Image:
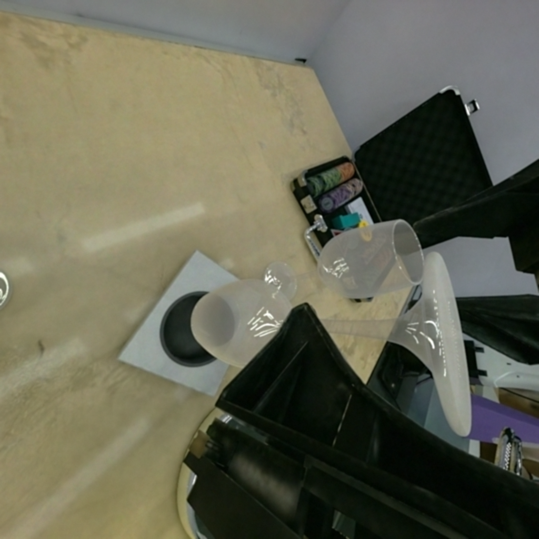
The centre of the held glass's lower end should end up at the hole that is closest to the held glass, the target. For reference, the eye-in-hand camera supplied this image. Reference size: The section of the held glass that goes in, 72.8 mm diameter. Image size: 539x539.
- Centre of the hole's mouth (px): (200, 327)
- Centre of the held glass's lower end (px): (218, 319)
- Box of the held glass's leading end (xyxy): [190, 291, 241, 348]
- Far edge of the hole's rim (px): (231, 329)
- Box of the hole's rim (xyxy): [163, 294, 231, 363]
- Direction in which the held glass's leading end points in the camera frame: [-0.69, 0.15, 0.71]
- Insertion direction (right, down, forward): [-0.56, 0.19, 0.81]
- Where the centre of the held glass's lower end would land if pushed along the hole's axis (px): (215, 319)

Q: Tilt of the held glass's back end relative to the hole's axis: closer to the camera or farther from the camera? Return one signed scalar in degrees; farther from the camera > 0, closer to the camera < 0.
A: 9

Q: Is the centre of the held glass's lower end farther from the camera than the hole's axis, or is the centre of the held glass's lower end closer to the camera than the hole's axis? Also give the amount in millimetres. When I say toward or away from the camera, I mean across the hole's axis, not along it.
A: Farther, 14.9 mm

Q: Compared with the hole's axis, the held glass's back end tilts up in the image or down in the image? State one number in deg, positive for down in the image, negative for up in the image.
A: 0
